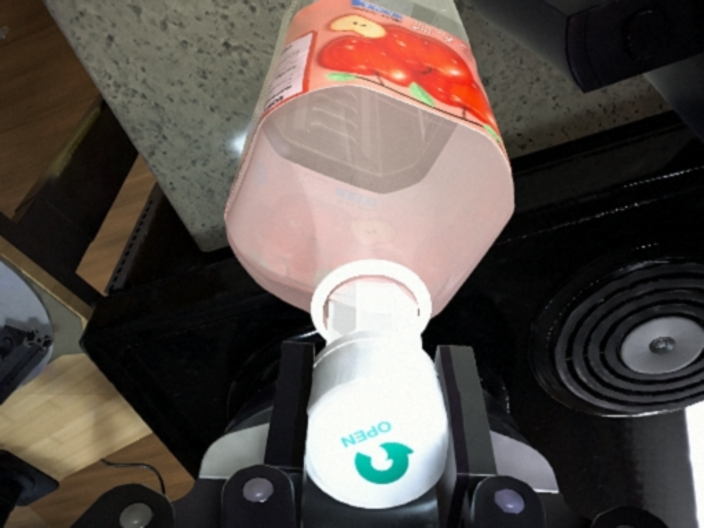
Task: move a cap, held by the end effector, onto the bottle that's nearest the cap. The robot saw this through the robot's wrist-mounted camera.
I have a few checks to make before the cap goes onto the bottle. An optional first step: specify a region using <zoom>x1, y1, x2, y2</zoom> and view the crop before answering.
<zoom>210, 210, 520, 520</zoom>
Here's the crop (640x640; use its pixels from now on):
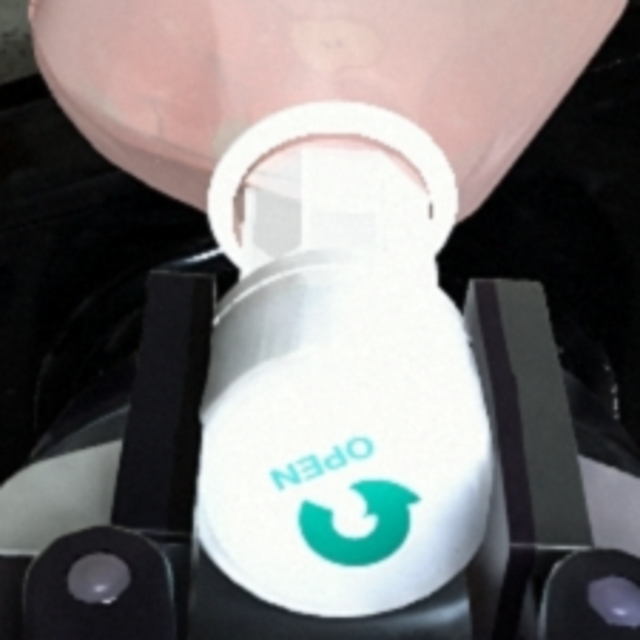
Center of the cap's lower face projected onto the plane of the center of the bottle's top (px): (334, 285)

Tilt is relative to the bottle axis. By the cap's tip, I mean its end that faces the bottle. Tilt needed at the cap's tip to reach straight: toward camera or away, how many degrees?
Toward, 18°
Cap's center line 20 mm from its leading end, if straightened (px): (339, 530)
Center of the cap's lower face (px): (336, 375)
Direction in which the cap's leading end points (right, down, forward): [-0.01, -0.33, 0.94]

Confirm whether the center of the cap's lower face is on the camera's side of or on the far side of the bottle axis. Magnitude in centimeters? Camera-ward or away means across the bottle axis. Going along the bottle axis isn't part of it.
Camera's side, 0.54 cm

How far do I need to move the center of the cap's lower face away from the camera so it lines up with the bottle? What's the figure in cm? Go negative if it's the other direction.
0.54
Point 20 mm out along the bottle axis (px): (339, 452)

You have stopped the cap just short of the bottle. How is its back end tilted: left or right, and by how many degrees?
Right, 2°

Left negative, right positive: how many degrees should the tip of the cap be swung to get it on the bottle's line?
2°
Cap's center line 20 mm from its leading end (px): (345, 481)
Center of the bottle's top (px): (336, 317)
